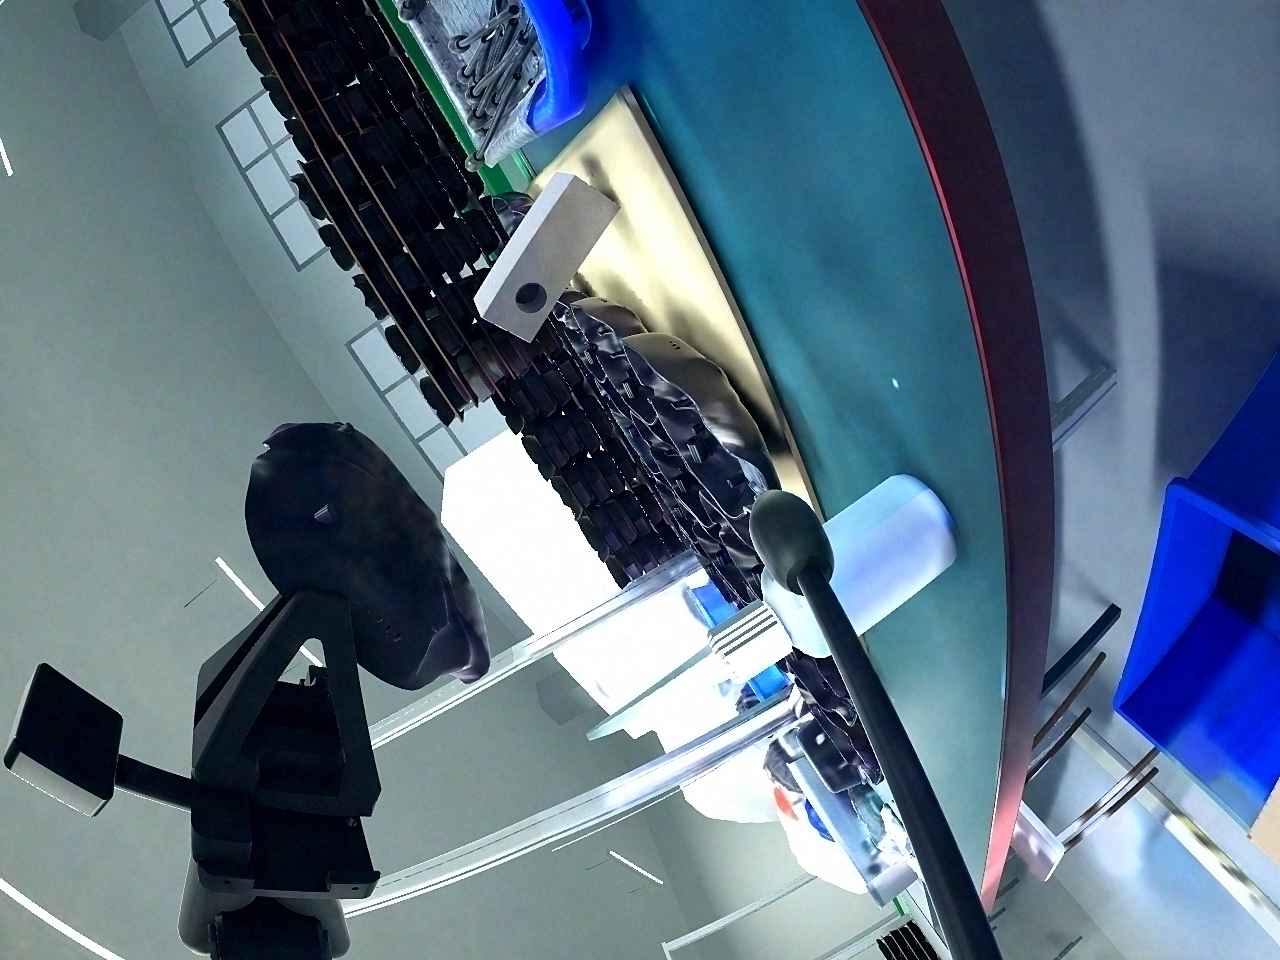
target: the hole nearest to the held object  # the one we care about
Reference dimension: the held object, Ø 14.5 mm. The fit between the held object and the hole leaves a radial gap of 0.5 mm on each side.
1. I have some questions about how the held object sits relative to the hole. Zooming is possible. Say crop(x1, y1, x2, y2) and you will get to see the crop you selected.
crop(450, 80, 1110, 740)
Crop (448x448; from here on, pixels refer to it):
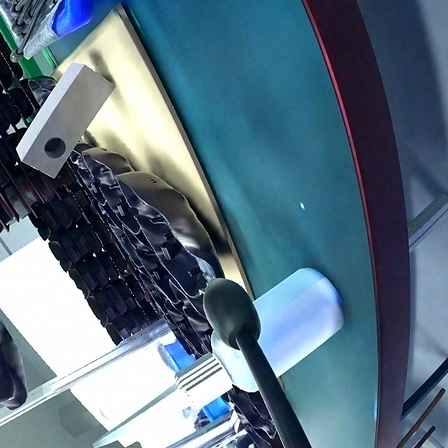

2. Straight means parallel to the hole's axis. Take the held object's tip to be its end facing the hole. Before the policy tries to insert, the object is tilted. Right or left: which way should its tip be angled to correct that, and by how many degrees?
Left, 19 degrees

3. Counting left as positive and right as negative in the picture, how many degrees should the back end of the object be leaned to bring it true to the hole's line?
-19°

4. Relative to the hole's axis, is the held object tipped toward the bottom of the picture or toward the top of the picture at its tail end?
Up

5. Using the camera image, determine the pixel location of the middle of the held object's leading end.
(218, 290)

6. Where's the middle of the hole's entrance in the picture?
(55, 148)

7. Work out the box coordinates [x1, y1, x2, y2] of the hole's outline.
[44, 137, 65, 158]

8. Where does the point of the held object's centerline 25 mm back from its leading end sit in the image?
(239, 332)

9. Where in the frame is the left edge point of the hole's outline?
(44, 149)

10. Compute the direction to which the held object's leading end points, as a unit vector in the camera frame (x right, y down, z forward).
[-0.03, -0.42, 0.91]

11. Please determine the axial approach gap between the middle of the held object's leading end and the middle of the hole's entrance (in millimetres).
182.5 mm

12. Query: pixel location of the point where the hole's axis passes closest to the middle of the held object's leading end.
(175, 300)

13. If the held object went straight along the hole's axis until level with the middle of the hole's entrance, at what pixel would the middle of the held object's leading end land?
(77, 146)
